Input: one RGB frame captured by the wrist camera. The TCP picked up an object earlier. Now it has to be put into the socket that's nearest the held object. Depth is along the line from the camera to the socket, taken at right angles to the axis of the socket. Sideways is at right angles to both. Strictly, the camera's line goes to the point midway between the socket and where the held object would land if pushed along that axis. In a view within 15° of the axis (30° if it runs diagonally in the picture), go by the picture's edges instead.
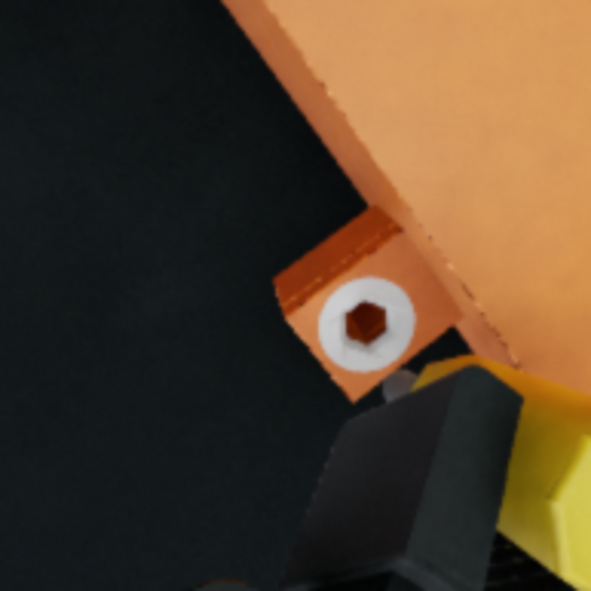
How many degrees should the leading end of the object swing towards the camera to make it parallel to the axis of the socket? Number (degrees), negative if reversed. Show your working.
Leading end at (390, 382)
30 mm back along its center line: (485, 433)
If it were straight, that would be at (453, 492)
The difference has a component of 26.6 px towards the camera
At about 8.16 px/mm, that's 26.6 / 8.16 = 3.3 mm
Its back end leans asin(3.3 / 30) = 6° that way, so its leading end points away from the camera
Answer: +6

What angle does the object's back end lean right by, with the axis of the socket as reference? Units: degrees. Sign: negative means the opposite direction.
+12

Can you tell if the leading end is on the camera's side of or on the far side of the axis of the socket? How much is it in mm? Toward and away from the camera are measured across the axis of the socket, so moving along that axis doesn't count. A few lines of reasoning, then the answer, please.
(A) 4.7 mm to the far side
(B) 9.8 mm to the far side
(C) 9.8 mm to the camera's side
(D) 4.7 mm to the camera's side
Leading end at (390, 382), socket at (367, 325)
Gap along the axis ≈ 11.1 mm
Pushed straight in, it lands at (374, 354)
Its miss has a component of 28.4 px away from the camera
Scale that way ≈ 6.03 px/mm
Offset = 28.4 / 6.03 = 4.7 mm
Answer: A

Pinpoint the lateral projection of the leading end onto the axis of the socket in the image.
(382, 350)
